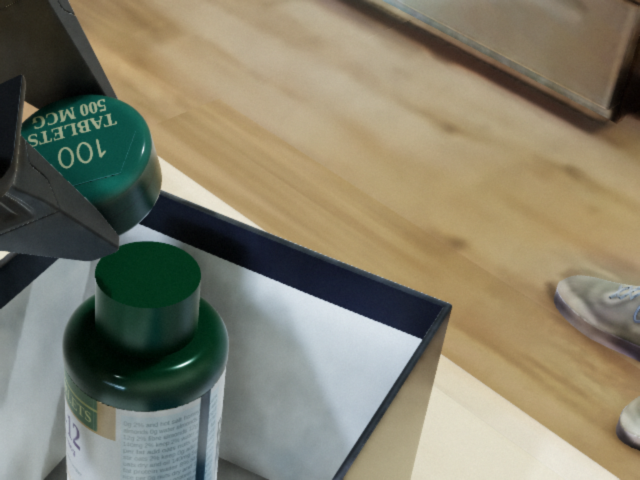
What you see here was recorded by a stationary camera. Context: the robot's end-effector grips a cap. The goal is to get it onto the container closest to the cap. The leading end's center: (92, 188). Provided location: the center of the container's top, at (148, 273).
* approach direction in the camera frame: [-0.11, 0.79, 0.61]
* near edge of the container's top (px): (148, 308)
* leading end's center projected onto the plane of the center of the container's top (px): (92, 272)

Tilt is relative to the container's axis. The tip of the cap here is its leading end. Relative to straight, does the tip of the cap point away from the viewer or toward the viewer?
away

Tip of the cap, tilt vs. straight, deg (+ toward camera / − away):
-16°
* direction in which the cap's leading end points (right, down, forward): [0.09, 0.57, 0.82]
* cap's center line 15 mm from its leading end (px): (78, 154)

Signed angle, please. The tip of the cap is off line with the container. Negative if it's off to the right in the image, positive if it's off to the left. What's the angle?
-13°
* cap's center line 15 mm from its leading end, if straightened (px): (92, 142)
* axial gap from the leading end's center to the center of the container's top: 3.05 cm
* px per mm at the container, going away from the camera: 2.2
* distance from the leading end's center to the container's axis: 1.61 cm
